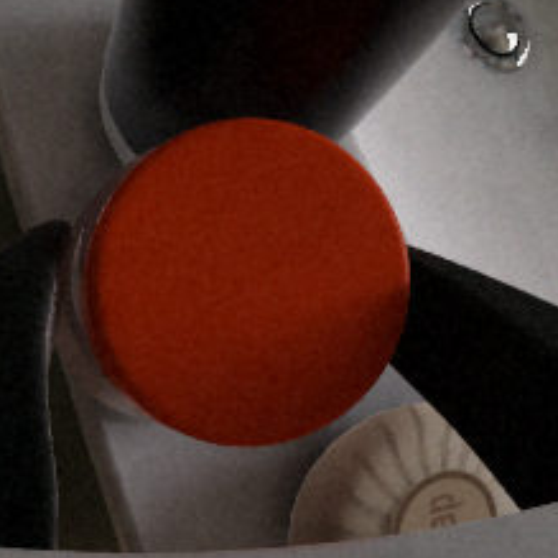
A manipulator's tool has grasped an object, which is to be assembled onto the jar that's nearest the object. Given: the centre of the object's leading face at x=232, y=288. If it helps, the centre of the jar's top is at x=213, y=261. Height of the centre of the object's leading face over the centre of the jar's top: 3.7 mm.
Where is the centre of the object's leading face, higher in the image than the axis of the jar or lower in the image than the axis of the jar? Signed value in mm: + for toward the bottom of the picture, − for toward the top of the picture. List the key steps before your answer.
Leading end at x=232, y=288, jar at x=213, y=261
Gap along the axis ≈ 3.7 mm
Pushed straight on, it lands at x=226, y=292
Its miss has a component of 31.8 px toward the bottom of the picture
Scale that way ≈ 5.18 px/mm
Offset = 31.8 / 5.18 = 6.1 mm
=> 6.1
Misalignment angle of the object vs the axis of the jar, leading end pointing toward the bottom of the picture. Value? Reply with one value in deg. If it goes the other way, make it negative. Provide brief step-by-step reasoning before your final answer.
Leading end at x=232, y=288
10 mm back along its center line: x=247, y=282
If it were straight, that would be at x=249, y=276
The difference has a component of 6.7 px toward the bottom of the picture
At about 5.71 px/mm, that's 6.7 / 5.71 = 1.2 mm
Its back end leans asin(1.2 / 10) = 7° that way, so its leading end points toward the top of the picture
=> -7
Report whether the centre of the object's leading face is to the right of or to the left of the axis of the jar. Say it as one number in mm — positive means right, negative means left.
2.0
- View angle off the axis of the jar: 21 deg
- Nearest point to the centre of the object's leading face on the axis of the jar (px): x=219, y=256
